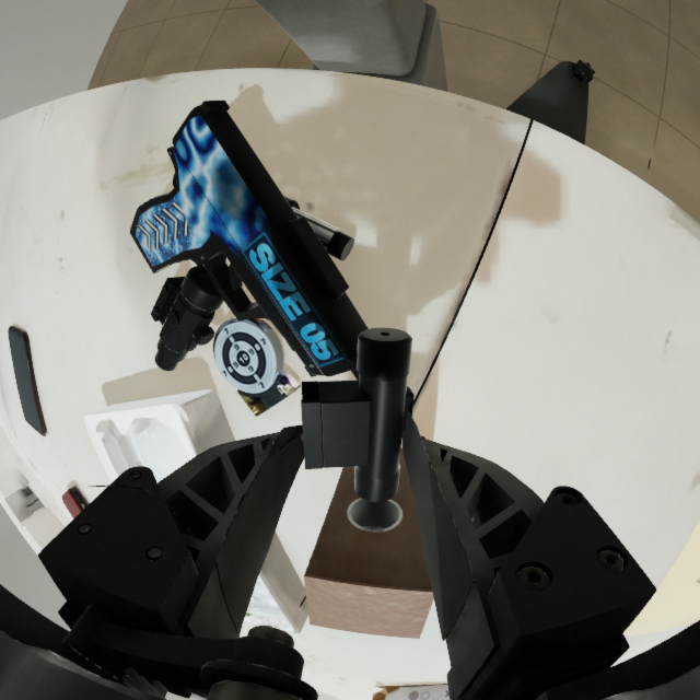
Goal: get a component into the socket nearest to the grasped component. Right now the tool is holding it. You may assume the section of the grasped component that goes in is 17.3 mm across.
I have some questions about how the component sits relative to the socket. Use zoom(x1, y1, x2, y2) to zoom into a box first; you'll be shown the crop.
zoom(210, 300, 500, 590)
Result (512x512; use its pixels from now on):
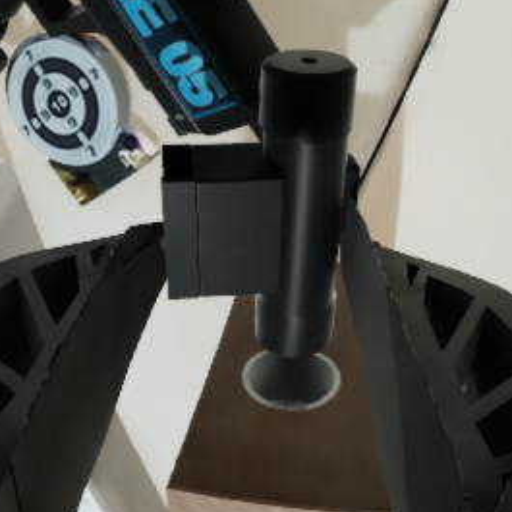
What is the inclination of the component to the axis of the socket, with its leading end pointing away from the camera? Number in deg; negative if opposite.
4
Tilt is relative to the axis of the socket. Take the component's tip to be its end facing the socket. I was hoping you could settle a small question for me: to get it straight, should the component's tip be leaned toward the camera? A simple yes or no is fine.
Yes
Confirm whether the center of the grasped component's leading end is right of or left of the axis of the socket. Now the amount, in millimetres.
Left, 0.3 mm
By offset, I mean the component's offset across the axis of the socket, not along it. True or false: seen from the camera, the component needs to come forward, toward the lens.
False
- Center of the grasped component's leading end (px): (293, 334)
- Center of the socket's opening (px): (291, 376)
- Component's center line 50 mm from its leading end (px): (306, 132)
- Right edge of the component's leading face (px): (331, 336)
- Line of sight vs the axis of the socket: 48 deg
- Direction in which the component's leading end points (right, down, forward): [-0.01, 0.94, 0.33]
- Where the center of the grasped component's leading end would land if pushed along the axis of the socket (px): (289, 388)
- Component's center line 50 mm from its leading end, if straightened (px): (306, 126)
